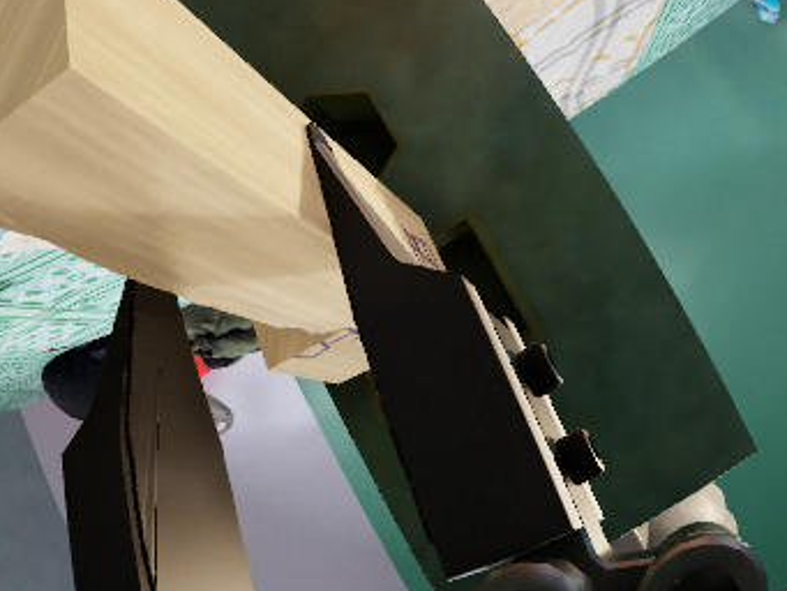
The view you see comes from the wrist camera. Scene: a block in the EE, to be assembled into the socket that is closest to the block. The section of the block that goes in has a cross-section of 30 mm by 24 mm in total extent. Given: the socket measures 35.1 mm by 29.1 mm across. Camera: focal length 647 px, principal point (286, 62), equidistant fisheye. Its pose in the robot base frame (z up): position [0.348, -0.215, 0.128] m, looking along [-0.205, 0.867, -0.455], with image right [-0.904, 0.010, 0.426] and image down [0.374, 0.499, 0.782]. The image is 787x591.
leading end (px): (380, 301)
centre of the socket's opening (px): (426, 318)
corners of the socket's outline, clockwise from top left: (325, 297), (466, 218), (533, 335), (385, 413)
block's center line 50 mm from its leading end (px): (246, 235)
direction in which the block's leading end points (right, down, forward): [0.50, 0.49, 0.72]
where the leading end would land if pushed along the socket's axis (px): (387, 301)
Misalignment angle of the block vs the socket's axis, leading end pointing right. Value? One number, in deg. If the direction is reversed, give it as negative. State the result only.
10
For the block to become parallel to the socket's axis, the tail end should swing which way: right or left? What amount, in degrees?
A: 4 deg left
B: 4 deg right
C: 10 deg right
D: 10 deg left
C
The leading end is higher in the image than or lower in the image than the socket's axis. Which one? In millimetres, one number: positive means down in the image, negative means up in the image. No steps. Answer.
-4
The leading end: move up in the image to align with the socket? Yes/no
no
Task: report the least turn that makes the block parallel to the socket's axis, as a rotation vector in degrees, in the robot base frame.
[-14, -6, -4]
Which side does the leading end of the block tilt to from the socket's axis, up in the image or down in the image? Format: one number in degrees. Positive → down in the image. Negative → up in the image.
12
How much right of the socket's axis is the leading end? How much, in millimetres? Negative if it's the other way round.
-9
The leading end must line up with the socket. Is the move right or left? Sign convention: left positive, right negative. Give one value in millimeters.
-9
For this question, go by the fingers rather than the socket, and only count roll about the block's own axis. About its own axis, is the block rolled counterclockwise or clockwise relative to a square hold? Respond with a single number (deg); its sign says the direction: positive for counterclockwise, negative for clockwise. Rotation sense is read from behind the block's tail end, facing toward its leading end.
0
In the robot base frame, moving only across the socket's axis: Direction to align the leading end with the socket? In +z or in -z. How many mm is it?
+z, 7 mm
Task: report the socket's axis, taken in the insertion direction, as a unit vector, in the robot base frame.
[-0.37, 0.93, 0.00]
